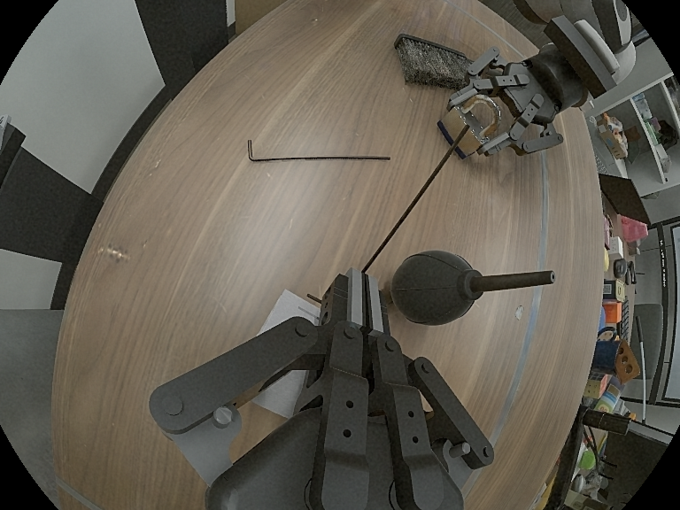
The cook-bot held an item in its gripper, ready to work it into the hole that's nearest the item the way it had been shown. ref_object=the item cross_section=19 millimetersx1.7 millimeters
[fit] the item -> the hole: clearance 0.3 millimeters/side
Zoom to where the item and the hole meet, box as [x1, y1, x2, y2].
[260, 210, 400, 350]
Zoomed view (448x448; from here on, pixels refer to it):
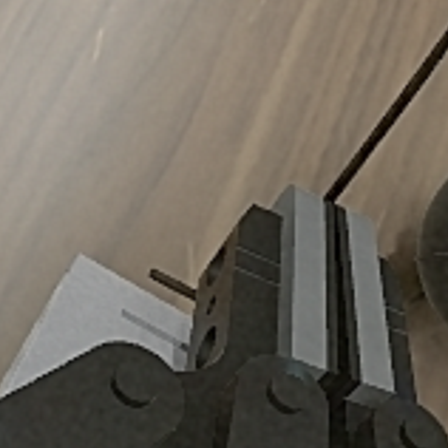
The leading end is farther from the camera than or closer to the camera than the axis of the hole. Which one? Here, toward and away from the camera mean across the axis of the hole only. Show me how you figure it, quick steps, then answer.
Leading end at (192, 300), hole at (168, 338)
Gap along the axis ≈ 8.0 mm
Pushed straight in, it lands at (171, 331)
Its miss has a component of 6.9 px farther from the camera
Scale that way ≈ 2.9 px/mm
Offset = 6.9 / 2.9 = 2.4 mm
So: Farther
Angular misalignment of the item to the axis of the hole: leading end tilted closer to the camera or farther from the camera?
Farther
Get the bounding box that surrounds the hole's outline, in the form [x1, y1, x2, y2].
[120, 308, 216, 367]
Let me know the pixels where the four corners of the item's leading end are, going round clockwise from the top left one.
(147, 274), (239, 318), (237, 325), (145, 281)
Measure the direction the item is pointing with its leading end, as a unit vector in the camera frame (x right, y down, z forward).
[-0.47, 0.71, 0.52]
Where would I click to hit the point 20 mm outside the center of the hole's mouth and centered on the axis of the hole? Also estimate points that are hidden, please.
(226, 256)
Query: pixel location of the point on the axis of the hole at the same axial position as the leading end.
(190, 307)
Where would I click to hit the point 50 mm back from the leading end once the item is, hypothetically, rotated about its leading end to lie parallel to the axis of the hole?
(352, 70)
